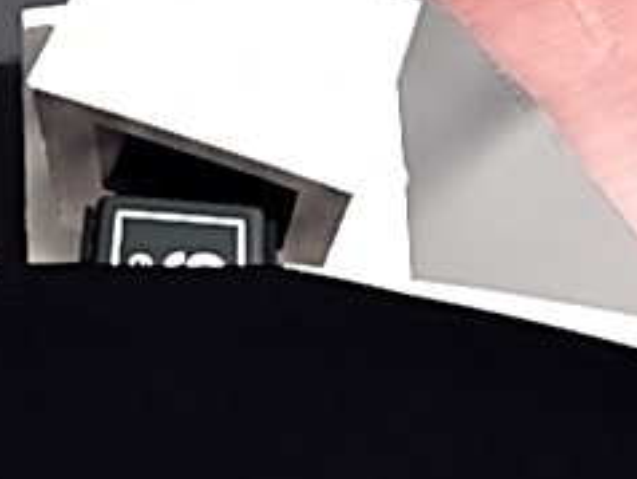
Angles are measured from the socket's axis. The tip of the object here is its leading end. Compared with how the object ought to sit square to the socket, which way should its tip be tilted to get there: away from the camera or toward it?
Toward it

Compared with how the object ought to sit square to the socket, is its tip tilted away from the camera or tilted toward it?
Away from the camera

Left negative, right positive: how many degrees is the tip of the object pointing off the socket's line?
-15°
